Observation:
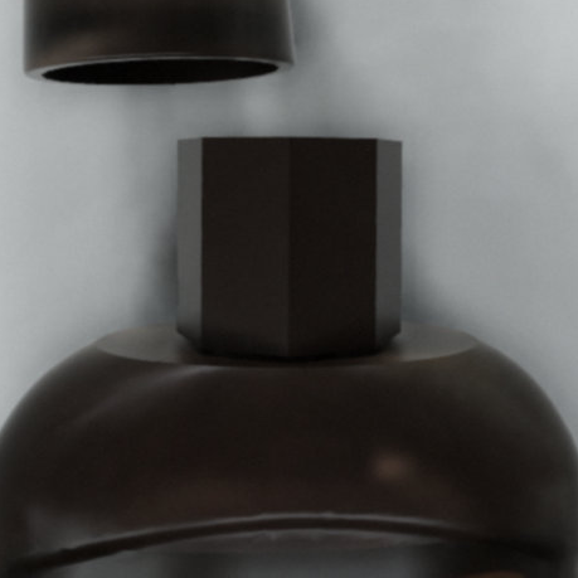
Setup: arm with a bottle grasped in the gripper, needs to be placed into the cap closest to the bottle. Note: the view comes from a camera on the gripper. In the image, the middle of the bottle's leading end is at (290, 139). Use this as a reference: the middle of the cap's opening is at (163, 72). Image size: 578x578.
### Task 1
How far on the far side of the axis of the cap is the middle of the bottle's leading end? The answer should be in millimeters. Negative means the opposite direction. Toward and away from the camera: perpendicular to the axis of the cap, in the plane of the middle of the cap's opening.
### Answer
-3

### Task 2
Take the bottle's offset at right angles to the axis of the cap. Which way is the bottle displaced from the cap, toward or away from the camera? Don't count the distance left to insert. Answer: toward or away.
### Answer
toward

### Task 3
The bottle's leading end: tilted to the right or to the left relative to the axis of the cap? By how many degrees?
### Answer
3° right

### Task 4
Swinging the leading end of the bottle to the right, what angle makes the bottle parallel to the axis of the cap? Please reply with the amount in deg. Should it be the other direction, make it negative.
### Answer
-3

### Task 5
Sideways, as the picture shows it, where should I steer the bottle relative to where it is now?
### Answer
Further left

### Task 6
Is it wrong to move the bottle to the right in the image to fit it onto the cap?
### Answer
Yes

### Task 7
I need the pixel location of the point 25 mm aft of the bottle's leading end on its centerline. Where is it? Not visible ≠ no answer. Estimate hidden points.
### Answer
(288, 353)

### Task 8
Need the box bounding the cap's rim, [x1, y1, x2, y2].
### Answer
[41, 58, 276, 83]

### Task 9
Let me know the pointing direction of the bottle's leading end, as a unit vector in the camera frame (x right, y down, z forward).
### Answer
[0.01, -1.00, -0.01]

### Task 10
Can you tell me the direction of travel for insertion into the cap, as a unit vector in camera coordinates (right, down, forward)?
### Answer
[-0.05, -1.00, -0.03]

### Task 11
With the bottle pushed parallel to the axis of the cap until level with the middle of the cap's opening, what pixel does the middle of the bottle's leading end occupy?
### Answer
(286, 65)
